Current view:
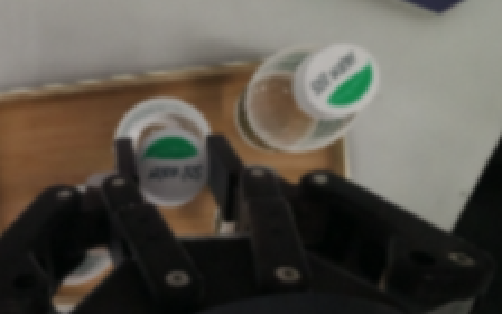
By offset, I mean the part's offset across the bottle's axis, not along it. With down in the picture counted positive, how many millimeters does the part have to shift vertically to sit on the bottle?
-11.0 mm
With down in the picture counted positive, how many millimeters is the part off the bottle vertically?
11.0 mm
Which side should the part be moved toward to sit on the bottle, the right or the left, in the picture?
left
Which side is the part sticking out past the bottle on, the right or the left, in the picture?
right
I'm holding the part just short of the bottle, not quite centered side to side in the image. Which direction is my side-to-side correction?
Leftward.
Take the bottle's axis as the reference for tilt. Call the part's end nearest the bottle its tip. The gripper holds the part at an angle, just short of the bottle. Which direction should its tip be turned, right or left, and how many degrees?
Right, 10 degrees
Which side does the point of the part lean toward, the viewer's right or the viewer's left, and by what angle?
The viewer's left, 10°
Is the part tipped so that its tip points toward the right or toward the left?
Its tip points toward the left.
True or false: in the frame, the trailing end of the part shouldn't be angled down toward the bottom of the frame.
False
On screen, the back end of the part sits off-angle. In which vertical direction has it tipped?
Up
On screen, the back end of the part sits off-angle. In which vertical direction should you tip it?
Down
